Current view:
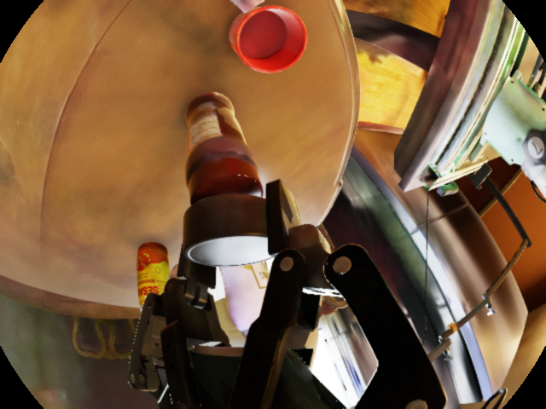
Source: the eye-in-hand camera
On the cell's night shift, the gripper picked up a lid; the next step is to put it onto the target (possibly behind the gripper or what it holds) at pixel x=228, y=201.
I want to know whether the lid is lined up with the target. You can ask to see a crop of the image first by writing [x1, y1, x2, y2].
[150, 110, 310, 270]
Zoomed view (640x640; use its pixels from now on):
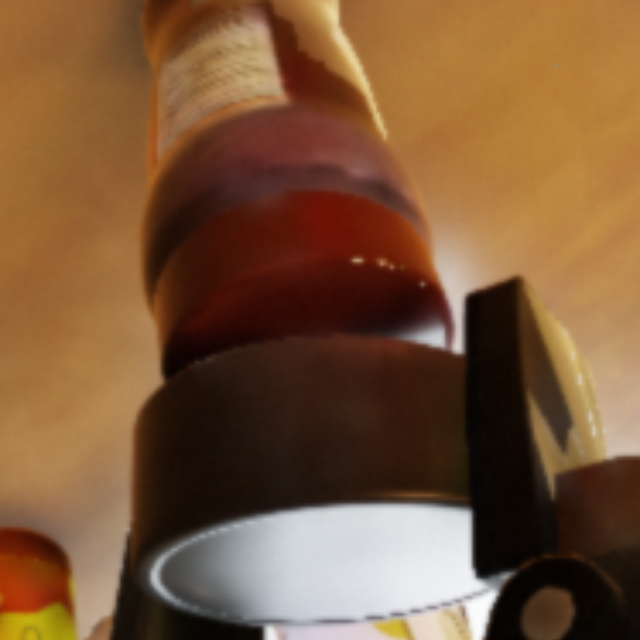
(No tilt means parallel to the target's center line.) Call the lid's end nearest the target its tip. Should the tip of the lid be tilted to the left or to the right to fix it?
The tip should be tilted to the left.
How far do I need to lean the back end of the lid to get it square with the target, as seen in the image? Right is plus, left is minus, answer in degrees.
9°
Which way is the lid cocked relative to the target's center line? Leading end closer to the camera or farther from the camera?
closer
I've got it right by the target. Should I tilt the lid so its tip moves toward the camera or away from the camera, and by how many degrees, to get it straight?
Tip away from the camera, 7°
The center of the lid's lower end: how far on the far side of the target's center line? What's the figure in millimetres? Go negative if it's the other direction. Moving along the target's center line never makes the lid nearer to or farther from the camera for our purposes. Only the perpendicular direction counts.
0
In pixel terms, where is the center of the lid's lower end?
(331, 437)
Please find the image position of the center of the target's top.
(314, 367)
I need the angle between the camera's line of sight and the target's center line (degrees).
51 deg
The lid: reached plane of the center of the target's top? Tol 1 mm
no
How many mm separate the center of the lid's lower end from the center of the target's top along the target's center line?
12 mm
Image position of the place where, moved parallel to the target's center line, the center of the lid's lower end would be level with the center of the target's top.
(313, 365)
